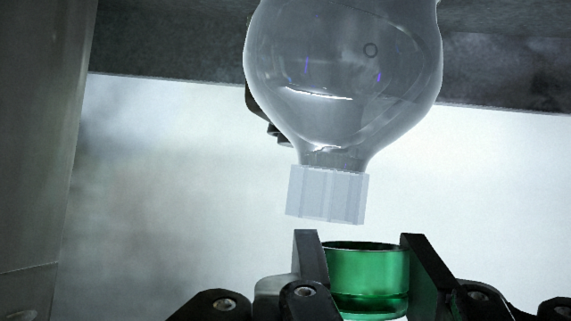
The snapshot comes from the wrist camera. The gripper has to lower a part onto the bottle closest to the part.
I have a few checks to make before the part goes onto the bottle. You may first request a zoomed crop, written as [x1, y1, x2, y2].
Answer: [240, 51, 510, 321]
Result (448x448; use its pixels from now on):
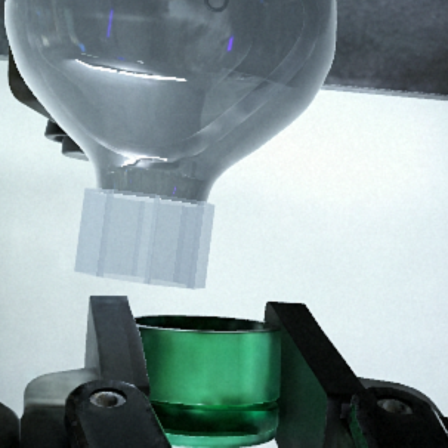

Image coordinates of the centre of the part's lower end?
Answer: (199, 322)

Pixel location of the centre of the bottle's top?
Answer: (139, 280)

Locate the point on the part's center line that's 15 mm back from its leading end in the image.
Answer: (197, 403)

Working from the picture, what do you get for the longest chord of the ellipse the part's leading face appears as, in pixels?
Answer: 164 px

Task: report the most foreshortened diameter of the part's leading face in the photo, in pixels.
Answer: 16 px

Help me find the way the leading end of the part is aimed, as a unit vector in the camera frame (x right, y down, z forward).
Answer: [0.03, -1.00, 0.06]

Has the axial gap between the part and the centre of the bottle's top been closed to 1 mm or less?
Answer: No

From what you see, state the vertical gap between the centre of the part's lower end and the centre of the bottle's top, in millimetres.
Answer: 6.2 mm

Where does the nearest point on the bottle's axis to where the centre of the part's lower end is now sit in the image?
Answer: (135, 312)

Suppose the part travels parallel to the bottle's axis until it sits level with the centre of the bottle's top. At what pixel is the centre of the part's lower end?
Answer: (203, 289)

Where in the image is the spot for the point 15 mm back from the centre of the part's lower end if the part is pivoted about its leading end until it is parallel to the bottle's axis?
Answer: (189, 402)

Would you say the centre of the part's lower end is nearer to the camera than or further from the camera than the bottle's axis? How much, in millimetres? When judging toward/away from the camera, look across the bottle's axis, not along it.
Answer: Unclear from this view: probably between 17.0 mm nearer and 4.0 mm further. A closer look or another angle would help.

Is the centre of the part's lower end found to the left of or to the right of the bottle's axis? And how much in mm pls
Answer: Right, 12.1 mm

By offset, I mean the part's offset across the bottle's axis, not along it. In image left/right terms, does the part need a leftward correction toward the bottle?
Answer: Yes

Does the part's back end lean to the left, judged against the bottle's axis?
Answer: No

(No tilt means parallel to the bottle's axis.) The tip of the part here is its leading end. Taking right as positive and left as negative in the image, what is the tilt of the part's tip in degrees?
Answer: -6°
